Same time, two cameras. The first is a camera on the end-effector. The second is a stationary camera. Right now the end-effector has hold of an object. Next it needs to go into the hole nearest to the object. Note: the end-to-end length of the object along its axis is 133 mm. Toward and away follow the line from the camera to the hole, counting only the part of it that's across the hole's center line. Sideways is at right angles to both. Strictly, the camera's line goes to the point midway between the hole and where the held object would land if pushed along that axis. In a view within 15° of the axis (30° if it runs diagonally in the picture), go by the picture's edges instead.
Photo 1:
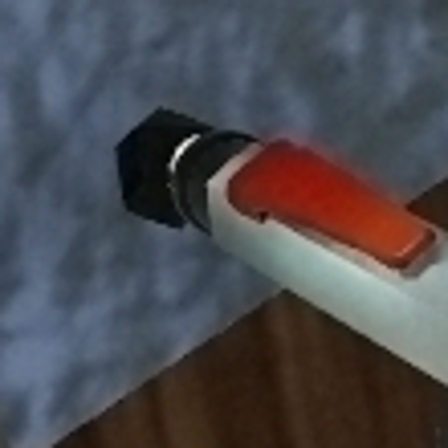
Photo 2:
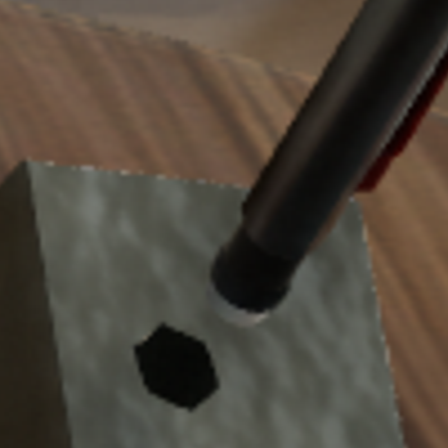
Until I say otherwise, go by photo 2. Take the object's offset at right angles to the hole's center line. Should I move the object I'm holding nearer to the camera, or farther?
I should move it nearer.
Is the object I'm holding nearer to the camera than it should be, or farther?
It's farther than it should be.
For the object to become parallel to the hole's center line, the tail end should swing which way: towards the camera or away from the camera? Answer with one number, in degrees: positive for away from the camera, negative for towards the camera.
-3
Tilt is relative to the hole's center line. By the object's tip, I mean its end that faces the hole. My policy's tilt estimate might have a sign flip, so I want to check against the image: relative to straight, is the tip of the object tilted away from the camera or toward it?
The tip is tilted toward the camera.
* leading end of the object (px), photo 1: (207, 173)
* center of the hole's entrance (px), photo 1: (170, 168)
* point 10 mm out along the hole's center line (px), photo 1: (223, 172)
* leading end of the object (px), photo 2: (234, 302)
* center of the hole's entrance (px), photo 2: (176, 367)
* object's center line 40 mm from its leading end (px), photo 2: (400, 33)
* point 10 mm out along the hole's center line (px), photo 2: (225, 318)
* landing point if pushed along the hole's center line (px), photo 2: (181, 355)
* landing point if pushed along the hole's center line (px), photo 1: (150, 169)
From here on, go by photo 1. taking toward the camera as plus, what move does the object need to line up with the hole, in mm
-1.6 mm
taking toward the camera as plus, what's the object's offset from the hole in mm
+1.6 mm
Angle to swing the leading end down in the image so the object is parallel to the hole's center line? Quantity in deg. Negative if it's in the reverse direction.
9
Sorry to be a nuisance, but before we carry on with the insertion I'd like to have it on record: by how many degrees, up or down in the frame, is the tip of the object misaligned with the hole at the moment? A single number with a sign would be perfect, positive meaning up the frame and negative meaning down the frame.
+9°
